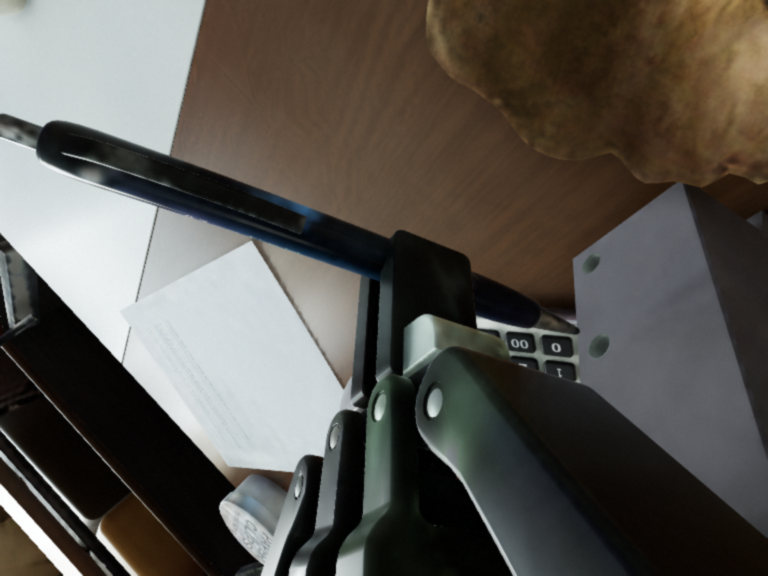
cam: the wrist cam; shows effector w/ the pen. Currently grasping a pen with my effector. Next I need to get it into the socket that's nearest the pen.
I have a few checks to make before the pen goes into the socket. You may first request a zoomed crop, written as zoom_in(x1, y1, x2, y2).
zoom_in(470, 250, 650, 430)
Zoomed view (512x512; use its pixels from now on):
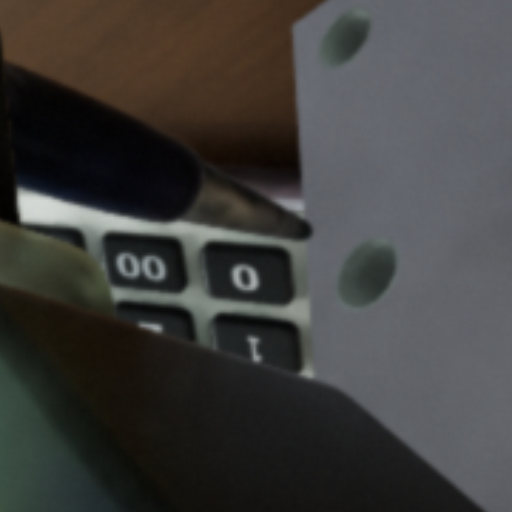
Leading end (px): (308, 233)
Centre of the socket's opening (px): (366, 273)
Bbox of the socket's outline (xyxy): [338, 239, 396, 307]
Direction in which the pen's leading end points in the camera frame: [0.88, 0.30, 0.36]
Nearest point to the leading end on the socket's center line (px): (295, 234)
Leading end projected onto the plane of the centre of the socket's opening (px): (380, 272)
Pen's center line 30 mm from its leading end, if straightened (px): (68, 102)

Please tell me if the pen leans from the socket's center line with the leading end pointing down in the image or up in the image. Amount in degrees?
Up, 7°

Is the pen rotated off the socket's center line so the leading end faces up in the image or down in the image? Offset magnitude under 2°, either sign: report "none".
Up

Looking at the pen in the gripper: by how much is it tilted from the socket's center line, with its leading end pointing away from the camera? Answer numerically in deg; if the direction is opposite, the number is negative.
8

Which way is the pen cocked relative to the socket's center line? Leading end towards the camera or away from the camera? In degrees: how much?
Away, 8°

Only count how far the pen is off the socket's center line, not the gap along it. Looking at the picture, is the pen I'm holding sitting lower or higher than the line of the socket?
higher

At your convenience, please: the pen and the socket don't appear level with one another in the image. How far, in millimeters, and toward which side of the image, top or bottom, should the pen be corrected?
Toward the bottom, 0.8 mm

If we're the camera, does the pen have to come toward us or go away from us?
away from us
